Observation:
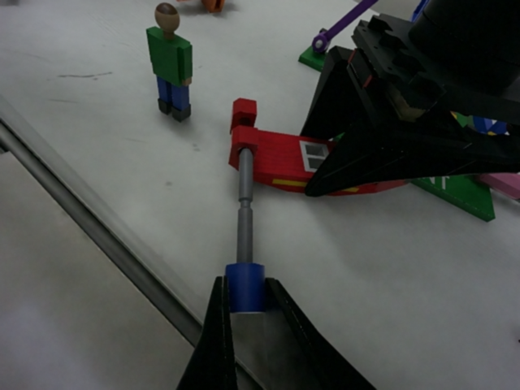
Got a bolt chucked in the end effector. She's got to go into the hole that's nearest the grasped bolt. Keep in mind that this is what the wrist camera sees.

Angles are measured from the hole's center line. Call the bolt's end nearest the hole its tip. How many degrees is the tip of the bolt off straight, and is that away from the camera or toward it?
5.3°, toward the camera
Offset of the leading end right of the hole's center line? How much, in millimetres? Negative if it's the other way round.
0.9
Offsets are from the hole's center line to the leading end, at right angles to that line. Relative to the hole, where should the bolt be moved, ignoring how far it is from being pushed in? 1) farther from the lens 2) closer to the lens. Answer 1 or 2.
1
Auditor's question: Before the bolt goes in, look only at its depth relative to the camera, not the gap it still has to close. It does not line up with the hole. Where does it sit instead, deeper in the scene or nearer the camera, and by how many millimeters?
Nearer the camera, 3.5 mm
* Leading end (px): x=246, y=150
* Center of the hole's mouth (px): x=244, y=122
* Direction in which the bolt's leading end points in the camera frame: [-0.02, -0.88, 0.47]
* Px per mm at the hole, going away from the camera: 1.2
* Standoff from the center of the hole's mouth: 29.7 mm
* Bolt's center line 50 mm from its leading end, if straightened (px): x=247, y=224
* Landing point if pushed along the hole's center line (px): x=245, y=118
